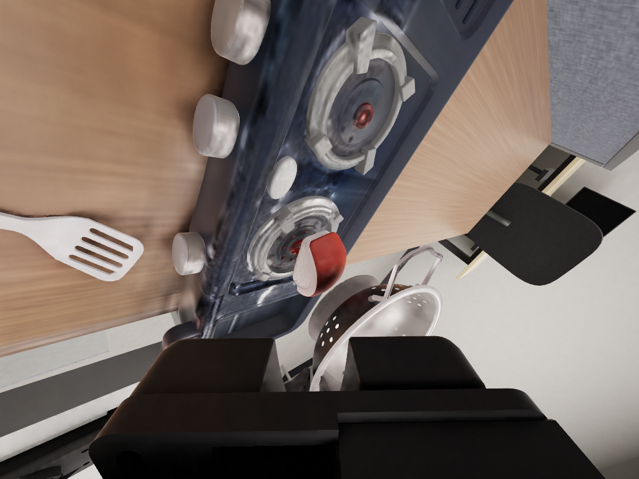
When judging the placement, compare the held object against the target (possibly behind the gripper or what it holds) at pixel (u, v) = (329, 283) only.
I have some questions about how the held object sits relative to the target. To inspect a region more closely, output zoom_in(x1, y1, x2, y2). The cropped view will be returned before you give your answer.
zoom_in(270, 250, 390, 370)
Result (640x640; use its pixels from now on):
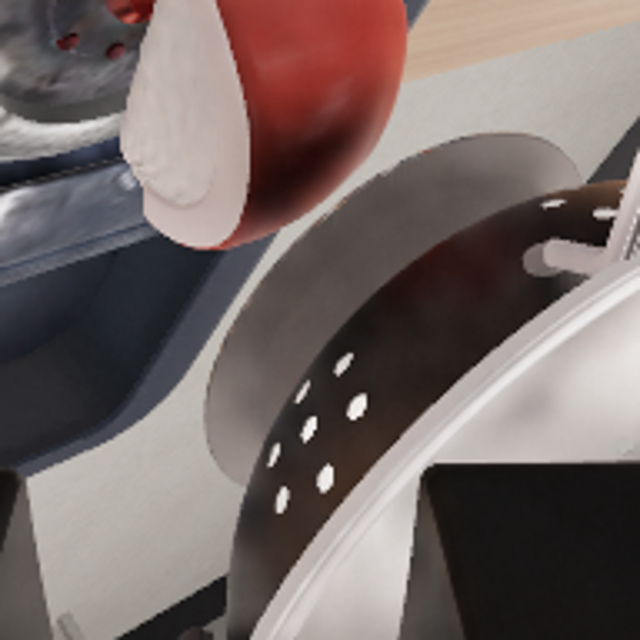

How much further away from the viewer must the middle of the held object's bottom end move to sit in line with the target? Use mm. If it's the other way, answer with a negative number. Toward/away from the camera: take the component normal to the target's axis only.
-6.5

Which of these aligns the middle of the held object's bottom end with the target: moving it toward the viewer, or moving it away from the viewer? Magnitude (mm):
toward, 6.5 mm

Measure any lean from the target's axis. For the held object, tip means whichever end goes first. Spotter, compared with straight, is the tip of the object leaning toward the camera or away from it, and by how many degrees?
Away from the camera, 16.4°

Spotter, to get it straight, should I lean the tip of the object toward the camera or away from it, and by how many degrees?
Toward the camera, 16.4°

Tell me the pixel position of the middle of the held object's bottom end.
(404, 318)

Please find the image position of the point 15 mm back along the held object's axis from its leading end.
(474, 401)

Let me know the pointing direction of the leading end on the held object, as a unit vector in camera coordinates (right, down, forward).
[-0.50, -0.48, 0.72]

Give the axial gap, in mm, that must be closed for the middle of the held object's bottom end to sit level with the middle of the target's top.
20.1 mm

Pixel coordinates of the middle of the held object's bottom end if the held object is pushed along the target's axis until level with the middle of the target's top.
(310, 205)

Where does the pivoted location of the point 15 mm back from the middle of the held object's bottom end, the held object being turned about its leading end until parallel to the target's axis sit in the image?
(480, 411)

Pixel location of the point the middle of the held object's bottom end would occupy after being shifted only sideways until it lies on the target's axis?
(414, 292)
